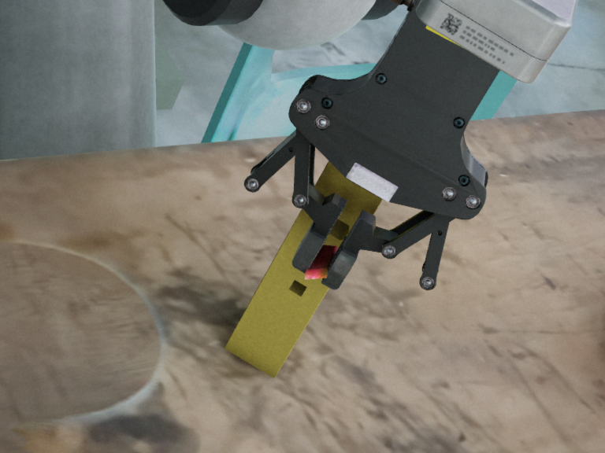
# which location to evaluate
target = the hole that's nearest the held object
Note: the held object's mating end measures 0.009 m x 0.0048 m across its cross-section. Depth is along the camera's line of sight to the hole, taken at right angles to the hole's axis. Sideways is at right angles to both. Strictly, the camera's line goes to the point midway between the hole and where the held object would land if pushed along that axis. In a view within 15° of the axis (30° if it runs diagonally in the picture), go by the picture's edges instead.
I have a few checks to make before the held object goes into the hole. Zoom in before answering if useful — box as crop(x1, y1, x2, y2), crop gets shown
crop(260, 200, 370, 310)
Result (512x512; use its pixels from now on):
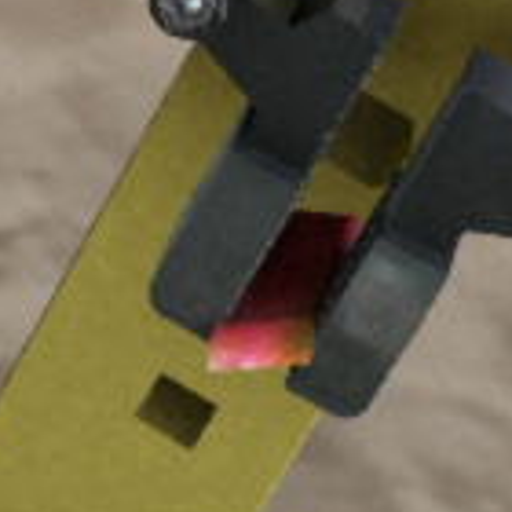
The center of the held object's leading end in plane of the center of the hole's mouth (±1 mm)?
no
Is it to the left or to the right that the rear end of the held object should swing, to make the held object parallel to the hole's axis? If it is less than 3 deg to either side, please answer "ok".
left
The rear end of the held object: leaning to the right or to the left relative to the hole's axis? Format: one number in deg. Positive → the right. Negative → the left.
4
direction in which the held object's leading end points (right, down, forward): [0.21, -0.46, 0.86]
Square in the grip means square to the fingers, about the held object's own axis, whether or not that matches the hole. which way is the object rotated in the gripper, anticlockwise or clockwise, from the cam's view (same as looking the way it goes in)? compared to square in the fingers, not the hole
anticlockwise
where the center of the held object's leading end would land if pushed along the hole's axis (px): x=369, y=139
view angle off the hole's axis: 37 deg
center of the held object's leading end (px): x=316, y=224
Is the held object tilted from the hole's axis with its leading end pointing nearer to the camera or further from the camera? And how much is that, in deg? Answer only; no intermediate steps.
further, 8 deg
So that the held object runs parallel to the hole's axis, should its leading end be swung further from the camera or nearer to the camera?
nearer
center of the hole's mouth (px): x=343, y=125
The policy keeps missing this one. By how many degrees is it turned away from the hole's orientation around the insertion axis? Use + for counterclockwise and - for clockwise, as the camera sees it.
25°
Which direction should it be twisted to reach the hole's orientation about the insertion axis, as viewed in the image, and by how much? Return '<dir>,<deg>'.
clockwise,25
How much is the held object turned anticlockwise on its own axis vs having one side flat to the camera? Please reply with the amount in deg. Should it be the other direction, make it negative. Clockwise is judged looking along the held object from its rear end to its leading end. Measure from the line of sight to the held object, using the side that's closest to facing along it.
19
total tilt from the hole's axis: 9 deg
